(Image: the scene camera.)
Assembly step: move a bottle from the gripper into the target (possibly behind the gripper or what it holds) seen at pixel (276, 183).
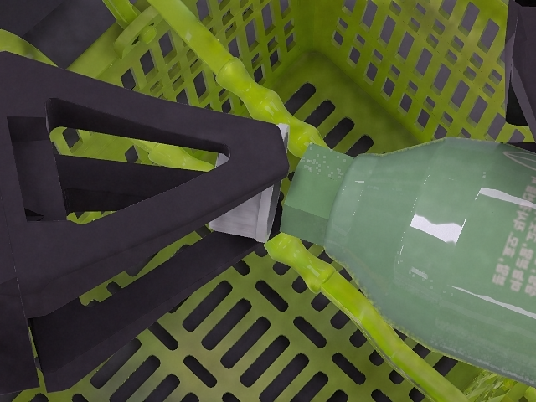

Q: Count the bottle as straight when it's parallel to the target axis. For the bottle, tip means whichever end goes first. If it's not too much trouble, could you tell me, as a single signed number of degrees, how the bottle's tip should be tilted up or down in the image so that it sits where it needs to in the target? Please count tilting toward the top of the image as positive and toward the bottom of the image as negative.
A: -7.9°

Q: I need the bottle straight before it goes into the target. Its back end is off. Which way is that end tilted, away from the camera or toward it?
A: Toward the camera.

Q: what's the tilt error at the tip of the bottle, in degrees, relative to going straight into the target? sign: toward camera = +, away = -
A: -7.7°

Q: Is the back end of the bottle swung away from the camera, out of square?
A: No
